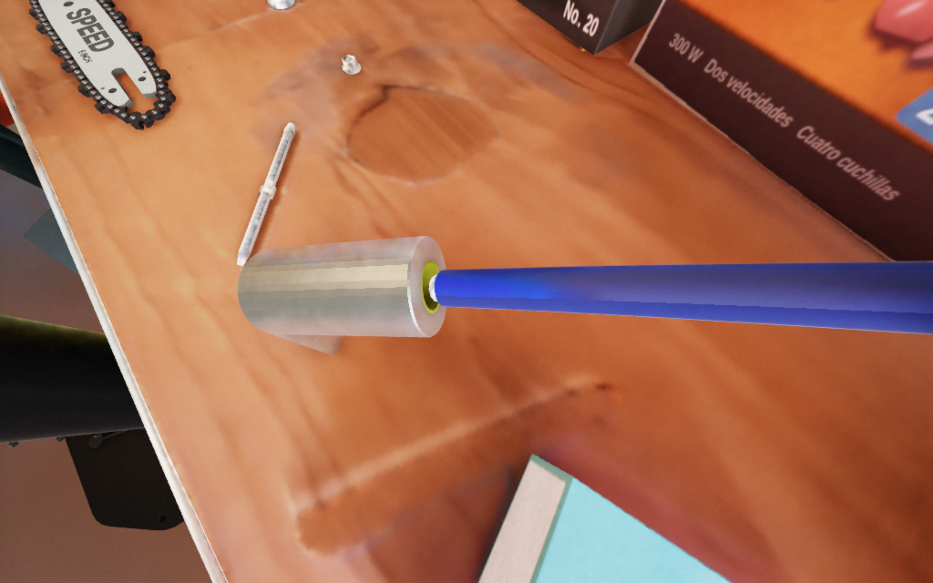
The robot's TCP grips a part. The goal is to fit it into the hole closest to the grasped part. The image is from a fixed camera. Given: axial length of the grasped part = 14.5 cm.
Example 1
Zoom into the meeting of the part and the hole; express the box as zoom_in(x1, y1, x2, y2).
zoom_in(330, 200, 560, 430)
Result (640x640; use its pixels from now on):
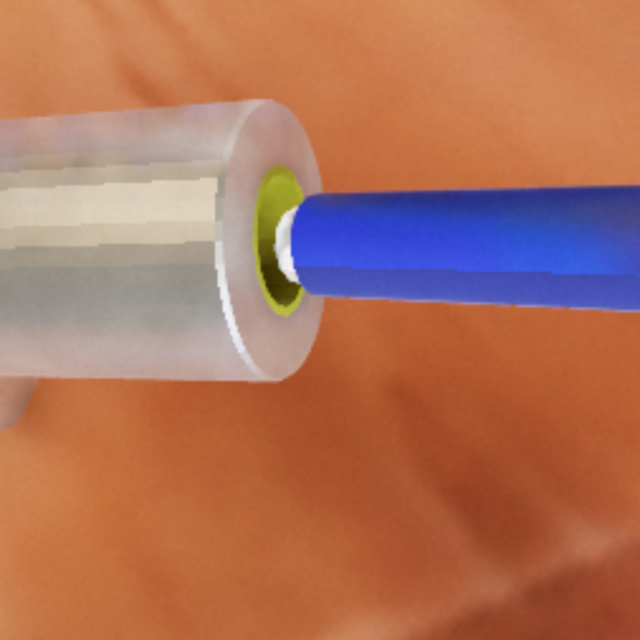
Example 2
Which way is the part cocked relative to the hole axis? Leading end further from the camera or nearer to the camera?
further
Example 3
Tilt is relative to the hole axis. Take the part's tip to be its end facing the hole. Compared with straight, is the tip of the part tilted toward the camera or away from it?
The tip is tilted 14° away from the camera.
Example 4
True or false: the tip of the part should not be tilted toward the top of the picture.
True
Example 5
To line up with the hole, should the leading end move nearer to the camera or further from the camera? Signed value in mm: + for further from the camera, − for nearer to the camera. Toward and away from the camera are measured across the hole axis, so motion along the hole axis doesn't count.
5.5
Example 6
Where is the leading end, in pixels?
(296,244)
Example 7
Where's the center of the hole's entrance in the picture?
(284,240)
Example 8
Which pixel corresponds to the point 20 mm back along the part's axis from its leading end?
(502,248)
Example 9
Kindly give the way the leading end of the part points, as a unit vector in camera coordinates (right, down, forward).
[-0.88, -0.02, 0.48]
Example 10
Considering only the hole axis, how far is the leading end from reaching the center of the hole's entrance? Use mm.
3.4 mm
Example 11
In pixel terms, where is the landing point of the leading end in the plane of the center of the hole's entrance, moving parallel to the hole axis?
(262,245)
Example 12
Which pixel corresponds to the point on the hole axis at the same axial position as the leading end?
(315,239)
